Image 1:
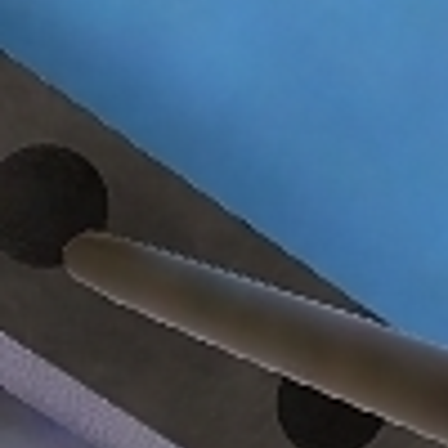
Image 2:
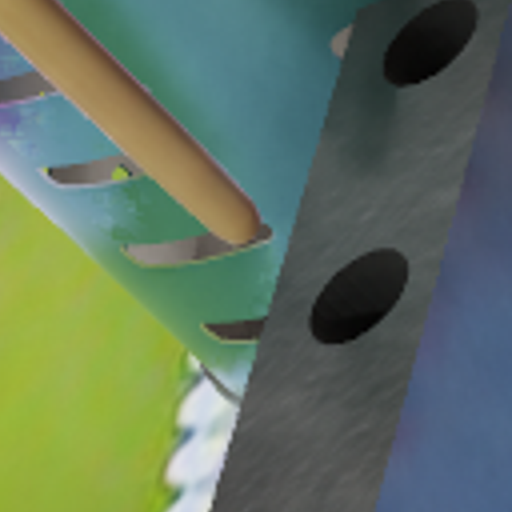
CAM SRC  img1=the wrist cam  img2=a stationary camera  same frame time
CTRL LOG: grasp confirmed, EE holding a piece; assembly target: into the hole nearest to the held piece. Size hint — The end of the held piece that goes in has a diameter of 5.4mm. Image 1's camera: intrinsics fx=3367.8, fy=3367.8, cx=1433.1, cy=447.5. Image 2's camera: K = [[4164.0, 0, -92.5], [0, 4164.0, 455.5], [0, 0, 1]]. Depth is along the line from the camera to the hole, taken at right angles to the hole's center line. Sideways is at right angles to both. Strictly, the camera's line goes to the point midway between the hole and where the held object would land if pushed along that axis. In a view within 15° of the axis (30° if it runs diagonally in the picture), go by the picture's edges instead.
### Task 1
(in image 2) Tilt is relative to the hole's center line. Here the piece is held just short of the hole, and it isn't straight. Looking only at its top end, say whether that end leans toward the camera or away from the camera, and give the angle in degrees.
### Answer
Away from the camera, 3°
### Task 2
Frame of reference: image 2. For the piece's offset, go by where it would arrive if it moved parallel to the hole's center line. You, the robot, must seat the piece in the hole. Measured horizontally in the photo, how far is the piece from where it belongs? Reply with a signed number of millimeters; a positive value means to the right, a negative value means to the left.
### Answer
-2.9 mm
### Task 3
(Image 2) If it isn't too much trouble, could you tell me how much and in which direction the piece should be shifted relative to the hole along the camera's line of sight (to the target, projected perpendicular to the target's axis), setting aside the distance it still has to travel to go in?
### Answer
1.3 mm toward the camera
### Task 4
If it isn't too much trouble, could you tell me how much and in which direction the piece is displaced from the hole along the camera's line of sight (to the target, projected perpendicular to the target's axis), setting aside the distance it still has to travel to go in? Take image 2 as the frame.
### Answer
1.3 mm away from the camera
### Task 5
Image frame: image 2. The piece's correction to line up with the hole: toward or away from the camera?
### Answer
Toward
